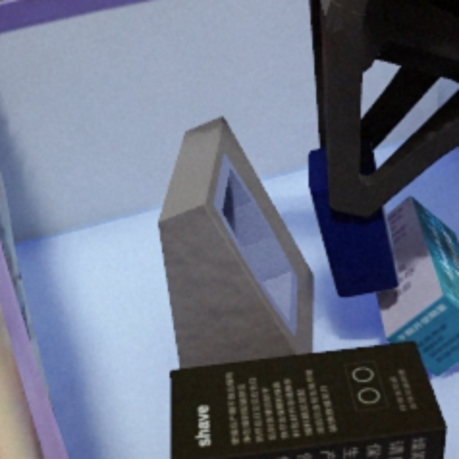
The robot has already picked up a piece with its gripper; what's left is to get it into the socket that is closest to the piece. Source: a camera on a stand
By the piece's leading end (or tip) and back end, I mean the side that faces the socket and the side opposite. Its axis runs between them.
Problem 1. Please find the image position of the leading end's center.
[322, 225]
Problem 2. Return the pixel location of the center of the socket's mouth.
[259, 244]
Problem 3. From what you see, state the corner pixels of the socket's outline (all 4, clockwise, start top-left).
[230, 164], [291, 269], [289, 326], [221, 215]
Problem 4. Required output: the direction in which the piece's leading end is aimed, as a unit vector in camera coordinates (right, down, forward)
[-0.97, 0.19, 0.11]
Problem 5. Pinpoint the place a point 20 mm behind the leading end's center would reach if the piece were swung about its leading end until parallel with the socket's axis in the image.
[373, 206]
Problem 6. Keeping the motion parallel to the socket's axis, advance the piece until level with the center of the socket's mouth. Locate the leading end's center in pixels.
[262, 248]
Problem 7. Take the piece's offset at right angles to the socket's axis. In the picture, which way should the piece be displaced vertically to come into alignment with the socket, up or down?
Up
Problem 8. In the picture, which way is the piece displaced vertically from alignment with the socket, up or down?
Down
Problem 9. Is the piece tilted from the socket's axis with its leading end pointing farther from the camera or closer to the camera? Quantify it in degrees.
closer, 7°
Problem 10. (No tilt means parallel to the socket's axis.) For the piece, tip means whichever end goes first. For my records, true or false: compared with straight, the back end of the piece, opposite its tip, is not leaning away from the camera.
False
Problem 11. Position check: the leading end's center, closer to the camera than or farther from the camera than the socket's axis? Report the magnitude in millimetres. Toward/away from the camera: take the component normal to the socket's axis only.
Hard to tell from this view: somewhere between 5.0 mm closer and 5.0 mm farther. A closer look or another angle would help.
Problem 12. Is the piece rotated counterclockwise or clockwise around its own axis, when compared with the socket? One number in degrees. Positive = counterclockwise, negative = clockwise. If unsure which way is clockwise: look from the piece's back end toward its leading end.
2
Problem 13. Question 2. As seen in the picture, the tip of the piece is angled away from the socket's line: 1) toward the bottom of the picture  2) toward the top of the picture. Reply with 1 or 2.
2
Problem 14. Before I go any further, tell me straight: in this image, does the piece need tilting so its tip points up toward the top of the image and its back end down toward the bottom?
No
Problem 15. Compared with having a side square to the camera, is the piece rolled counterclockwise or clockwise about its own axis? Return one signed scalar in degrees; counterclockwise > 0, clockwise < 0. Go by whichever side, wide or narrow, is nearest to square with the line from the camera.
35
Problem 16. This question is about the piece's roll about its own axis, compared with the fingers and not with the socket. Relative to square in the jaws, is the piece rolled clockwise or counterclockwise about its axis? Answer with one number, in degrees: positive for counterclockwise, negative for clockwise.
-1
